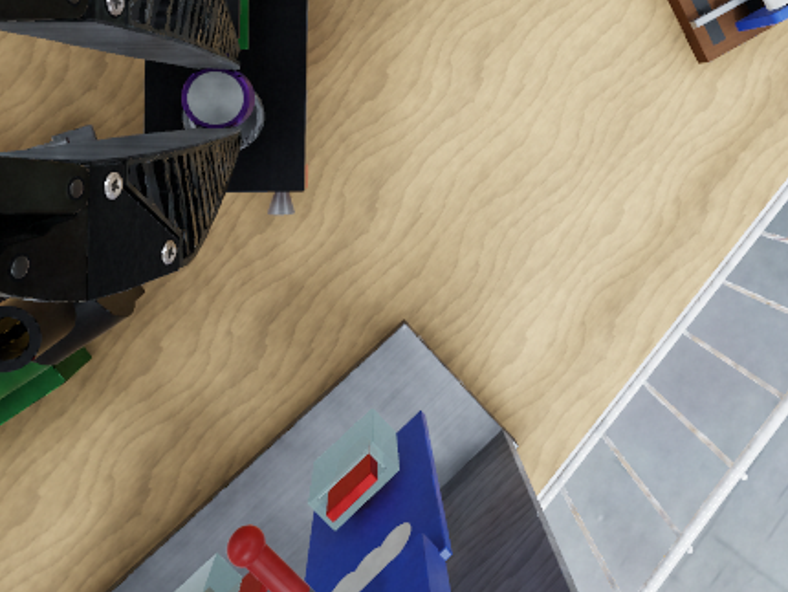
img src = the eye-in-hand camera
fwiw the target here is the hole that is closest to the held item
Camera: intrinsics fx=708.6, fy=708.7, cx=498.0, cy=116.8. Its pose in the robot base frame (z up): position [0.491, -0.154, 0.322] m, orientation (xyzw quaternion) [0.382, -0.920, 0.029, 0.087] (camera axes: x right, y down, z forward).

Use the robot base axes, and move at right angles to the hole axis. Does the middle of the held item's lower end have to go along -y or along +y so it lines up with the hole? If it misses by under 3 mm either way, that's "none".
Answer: +y
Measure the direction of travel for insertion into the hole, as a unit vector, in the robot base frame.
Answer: [0.00, 0.00, -1.00]
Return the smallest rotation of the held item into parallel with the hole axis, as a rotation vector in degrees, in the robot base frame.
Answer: [0, 0, 0]
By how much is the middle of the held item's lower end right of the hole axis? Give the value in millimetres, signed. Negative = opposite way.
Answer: +2
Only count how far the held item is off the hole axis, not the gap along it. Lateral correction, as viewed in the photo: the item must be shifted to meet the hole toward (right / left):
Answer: Left
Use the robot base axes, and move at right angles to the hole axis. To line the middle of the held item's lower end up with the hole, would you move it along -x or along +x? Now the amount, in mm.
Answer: 2 mm -x
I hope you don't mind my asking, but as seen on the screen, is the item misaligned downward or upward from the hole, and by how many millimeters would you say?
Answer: Upward, 5 mm
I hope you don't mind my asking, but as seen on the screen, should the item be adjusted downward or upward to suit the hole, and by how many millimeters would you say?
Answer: Downward, 5 mm
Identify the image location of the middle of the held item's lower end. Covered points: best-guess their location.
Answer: (222, 98)
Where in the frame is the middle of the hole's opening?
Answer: (222, 115)
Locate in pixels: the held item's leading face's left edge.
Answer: (189, 98)
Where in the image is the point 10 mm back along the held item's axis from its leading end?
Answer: (215, 98)
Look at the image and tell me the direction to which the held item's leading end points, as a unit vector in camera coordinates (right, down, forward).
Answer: [-0.18, -0.01, 0.98]
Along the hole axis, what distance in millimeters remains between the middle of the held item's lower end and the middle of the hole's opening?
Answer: Unclear when looking along the axis: probably 0 to 17 mm. A look from the side would help.
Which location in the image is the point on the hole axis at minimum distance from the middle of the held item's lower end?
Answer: (214, 116)
